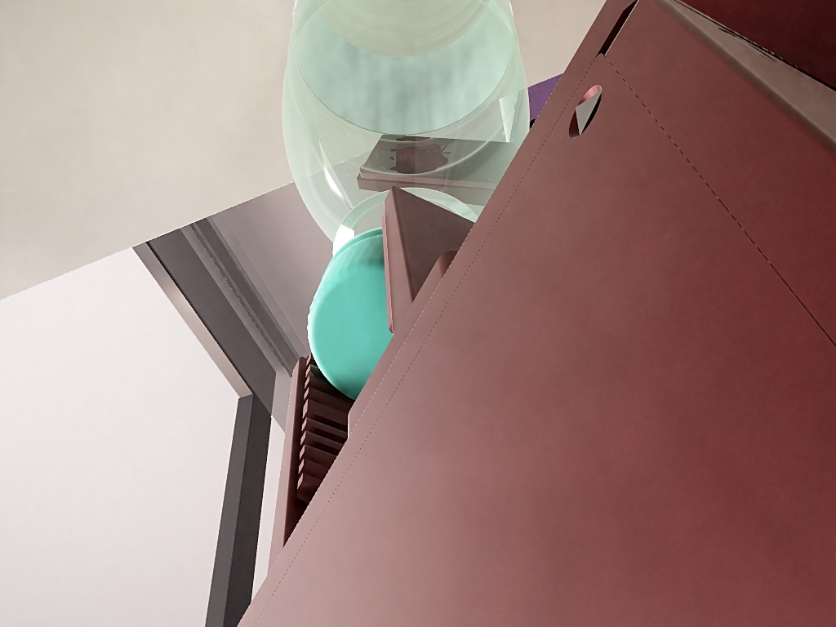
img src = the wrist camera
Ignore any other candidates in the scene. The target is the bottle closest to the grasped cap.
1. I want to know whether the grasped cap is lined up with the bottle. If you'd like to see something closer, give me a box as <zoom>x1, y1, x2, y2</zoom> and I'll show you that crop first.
<zoom>260, 190, 580, 510</zoom>
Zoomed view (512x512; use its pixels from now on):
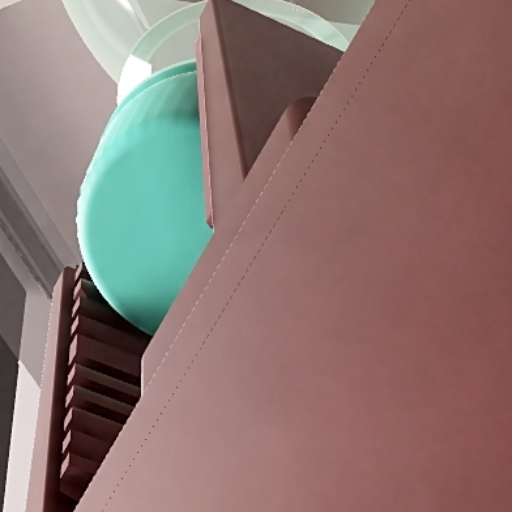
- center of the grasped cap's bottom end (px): [226, 178]
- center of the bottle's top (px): [241, 105]
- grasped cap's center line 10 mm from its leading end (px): [215, 213]
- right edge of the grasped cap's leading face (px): [357, 183]
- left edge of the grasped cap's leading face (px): [98, 174]
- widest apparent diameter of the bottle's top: 248 px
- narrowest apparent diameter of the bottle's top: 193 px
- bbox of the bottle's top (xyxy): [117, 2, 365, 197]
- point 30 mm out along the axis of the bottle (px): [247, 260]
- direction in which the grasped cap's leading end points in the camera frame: [0.12, -0.43, 0.90]
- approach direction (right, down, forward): [-0.03, -0.67, 0.74]
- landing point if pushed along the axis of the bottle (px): [225, 100]
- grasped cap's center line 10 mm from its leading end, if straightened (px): [228, 232]
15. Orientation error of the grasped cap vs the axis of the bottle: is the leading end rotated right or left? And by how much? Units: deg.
8 deg right
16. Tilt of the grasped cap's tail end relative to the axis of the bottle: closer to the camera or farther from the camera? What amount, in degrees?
17 deg closer
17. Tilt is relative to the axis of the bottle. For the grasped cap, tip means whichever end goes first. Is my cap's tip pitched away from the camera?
Yes.
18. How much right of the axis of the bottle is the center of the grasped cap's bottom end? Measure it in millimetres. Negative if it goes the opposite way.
-2
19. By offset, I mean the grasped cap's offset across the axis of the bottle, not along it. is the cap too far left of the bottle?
yes
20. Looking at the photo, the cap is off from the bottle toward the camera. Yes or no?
Yes
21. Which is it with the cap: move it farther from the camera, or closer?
Move it farther from the camera, 1 mm.
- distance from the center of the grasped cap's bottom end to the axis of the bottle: 2 mm
